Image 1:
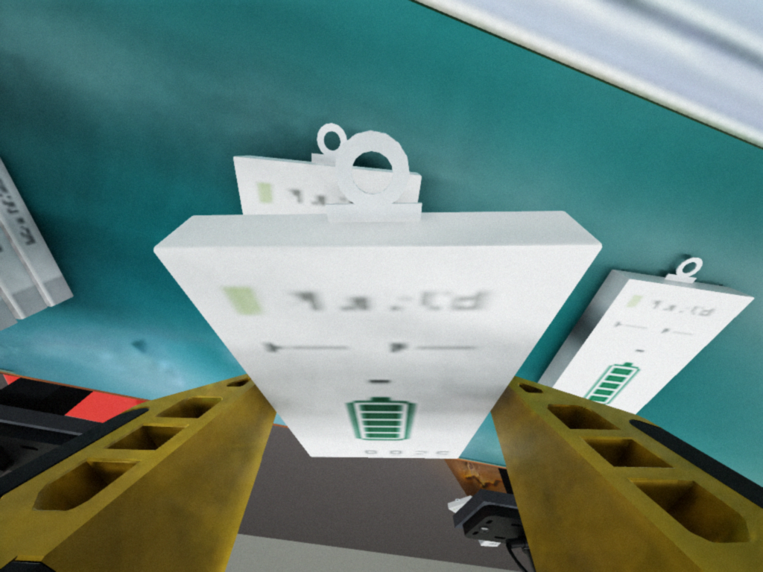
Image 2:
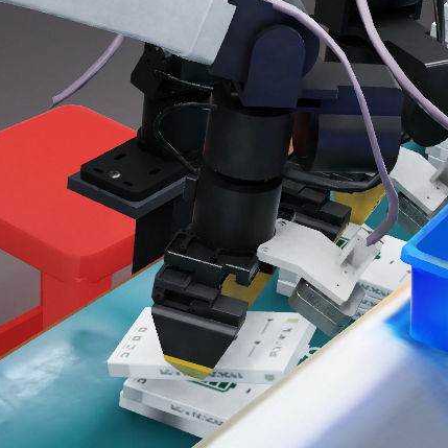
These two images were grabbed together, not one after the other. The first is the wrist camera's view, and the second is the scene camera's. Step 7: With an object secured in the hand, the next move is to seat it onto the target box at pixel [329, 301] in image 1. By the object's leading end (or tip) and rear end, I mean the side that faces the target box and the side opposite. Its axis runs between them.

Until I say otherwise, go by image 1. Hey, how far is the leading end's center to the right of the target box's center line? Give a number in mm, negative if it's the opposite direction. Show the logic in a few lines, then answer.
Leading end at [381, 371], target box at [329, 301]
Gap along the axis ≈ 44.7 mm
Pushed straight on, it lands at [383, 307]
Its miss has a component of 53.7 px right
Scale that way ≈ 1.86 px/mm
Offset = 53.7 / 1.86 = 28.9 mm
Answer: 28.9
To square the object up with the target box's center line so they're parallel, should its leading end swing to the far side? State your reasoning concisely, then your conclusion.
If it were straight, the object would be seen about 48° from end-on
It's seen about 61° from end-on
Its rear end leans 61 - 48 = 13° to the far side, so its leading end points to the near side
Answer: Yes
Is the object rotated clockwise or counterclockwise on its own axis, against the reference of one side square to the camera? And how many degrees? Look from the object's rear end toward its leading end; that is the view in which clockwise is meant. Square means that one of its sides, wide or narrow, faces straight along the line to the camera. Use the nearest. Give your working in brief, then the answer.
Across its leading end, its midline runs from [281, 371] to [483, 372]
Square to the camera, that would run from [280, 369] to [482, 373]
So it's rolled about 2° counterclockwise
Answer: 2 degrees counterclockwise
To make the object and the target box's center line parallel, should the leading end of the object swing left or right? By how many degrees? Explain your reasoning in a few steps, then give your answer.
Leading end at [381, 371]
10 mm back along its center line: [381, 397]
If it were straight, that would be at [381, 393]
The difference has a component of 1.4 px right
At about 2.79 px/mm, that's 1.4 / 2.79 = 0.5 mm
Its rear end leans asin(0.5 / 10) = 3° that way, so its leading end points left
Answer: 3 degrees right
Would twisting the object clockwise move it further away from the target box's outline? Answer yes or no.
No
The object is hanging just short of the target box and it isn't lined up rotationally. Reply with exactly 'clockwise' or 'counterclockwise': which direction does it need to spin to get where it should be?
clockwise
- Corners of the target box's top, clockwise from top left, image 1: [231, 154], [423, 174], [389, 389], [270, 380]
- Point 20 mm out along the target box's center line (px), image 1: [321, 323]
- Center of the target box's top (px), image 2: [226, 383]
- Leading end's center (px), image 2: [214, 352]
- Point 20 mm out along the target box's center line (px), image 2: [228, 361]
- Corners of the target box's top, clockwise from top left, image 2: [169, 332], [328, 384], [288, 439], [122, 383]
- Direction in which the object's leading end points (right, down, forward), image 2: [0.11, 0.90, 0.43]
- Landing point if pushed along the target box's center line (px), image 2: [208, 403]
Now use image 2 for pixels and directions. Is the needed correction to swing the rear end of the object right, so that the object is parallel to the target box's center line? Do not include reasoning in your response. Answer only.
Yes
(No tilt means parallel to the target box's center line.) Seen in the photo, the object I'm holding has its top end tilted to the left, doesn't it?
Yes
